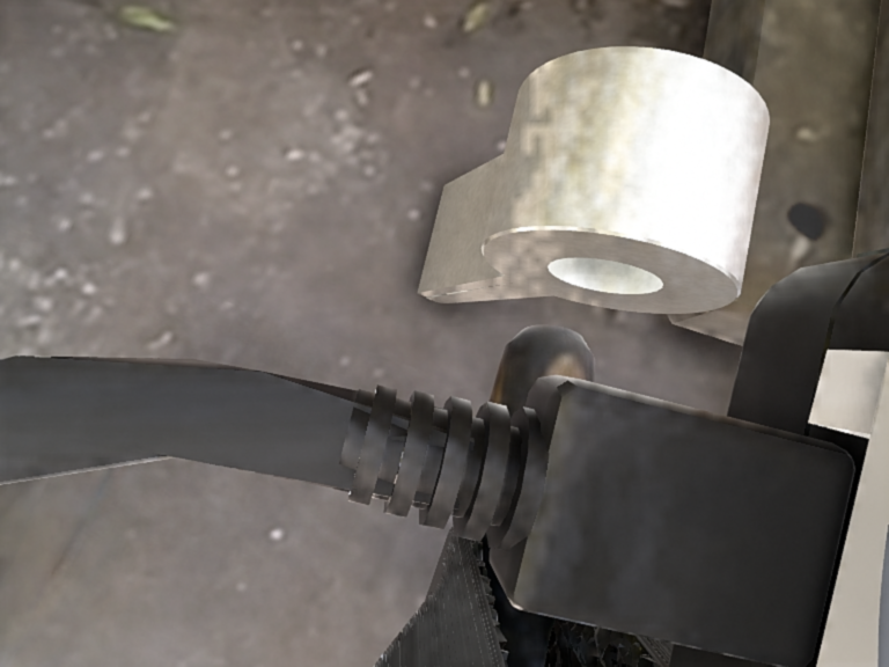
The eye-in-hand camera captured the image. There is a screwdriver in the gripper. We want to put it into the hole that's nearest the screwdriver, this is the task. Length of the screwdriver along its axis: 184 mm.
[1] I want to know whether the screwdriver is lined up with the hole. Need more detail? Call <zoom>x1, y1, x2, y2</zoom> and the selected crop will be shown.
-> <zoom>360, 130, 850, 620</zoom>
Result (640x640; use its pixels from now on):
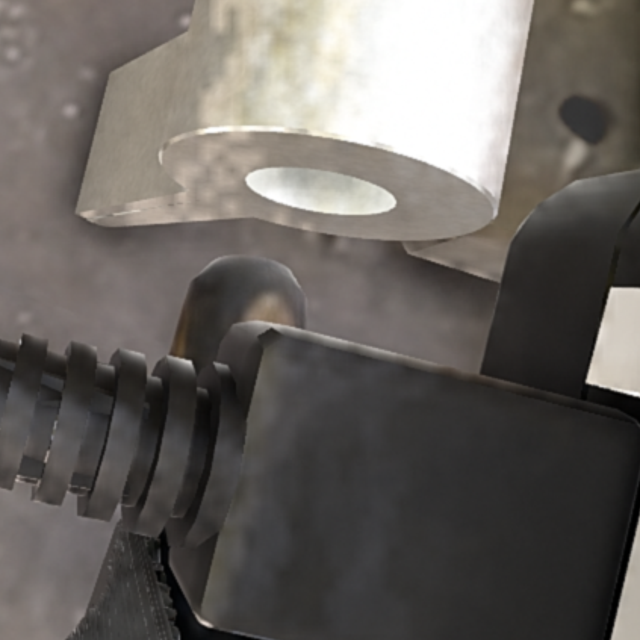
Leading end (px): (252, 267)
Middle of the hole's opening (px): (319, 192)
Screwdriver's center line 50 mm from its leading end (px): (205, 548)
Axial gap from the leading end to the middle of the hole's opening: 14.9 mm
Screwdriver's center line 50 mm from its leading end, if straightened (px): (192, 545)
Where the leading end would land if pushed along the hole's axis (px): (268, 189)
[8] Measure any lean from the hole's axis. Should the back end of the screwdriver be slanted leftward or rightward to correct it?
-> It should be slanted leftward.
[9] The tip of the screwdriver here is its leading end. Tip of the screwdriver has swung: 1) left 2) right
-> 1
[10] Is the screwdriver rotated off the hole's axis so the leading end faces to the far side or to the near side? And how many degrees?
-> Far side, 14°
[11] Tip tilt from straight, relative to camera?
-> 14° away from the camera.
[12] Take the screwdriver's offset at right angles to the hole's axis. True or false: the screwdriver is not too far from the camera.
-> False
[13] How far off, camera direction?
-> 3.9 mm too far from the camera.
